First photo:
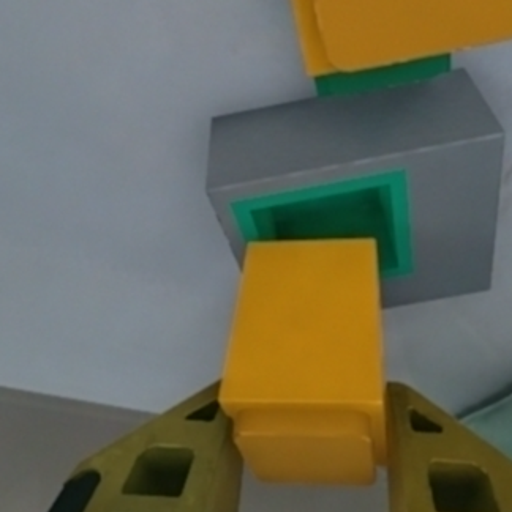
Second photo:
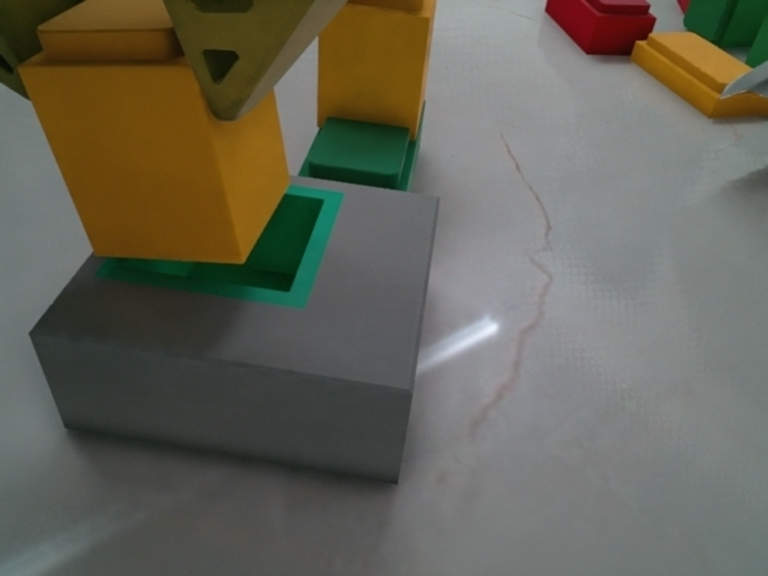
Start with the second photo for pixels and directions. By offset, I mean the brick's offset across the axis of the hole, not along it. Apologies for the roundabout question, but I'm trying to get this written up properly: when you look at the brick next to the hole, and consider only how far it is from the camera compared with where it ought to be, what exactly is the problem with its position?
It's too close to the camera

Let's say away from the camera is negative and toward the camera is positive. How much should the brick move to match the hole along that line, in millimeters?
-3.6 mm

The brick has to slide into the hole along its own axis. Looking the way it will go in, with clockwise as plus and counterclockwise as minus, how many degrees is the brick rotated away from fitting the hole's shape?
+2°

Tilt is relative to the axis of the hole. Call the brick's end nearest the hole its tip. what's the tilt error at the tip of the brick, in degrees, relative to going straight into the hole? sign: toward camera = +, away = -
+5°

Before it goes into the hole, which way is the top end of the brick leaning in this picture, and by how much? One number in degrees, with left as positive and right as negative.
8°

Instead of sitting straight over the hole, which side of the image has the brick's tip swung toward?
Right

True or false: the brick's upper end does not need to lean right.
false

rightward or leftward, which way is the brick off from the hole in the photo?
leftward

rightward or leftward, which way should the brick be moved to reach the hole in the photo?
rightward

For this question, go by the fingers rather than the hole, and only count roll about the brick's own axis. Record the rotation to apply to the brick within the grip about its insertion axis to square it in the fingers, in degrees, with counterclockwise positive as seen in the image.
-5°
